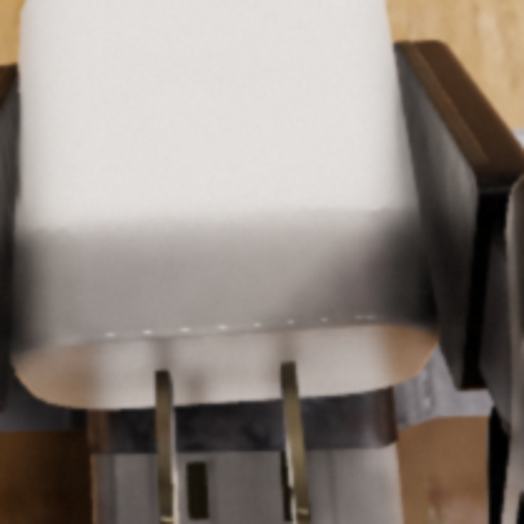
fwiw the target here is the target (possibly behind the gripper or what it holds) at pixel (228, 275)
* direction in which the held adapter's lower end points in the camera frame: [0.05, 0.42, 0.91]

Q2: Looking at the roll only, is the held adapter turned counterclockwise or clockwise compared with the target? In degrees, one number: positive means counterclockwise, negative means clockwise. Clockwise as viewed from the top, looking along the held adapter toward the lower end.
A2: +1
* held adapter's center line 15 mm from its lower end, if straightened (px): (206, 212)

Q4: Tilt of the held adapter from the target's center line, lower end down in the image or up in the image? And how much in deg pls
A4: 12° down
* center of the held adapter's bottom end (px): (217, 237)
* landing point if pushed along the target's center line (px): (225, 253)

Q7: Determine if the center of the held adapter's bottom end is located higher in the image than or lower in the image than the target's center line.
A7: higher

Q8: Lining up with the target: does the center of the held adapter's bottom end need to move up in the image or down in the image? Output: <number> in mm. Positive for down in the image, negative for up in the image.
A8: +3
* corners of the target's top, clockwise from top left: (85, 120), (358, 98), (389, 449), (91, 461)

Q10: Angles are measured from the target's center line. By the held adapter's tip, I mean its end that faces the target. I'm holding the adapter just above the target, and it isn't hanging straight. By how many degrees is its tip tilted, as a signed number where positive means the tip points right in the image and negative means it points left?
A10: -3°

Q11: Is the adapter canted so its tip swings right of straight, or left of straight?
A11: Left
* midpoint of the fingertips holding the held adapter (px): (211, 128)
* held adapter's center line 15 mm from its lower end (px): (213, 185)
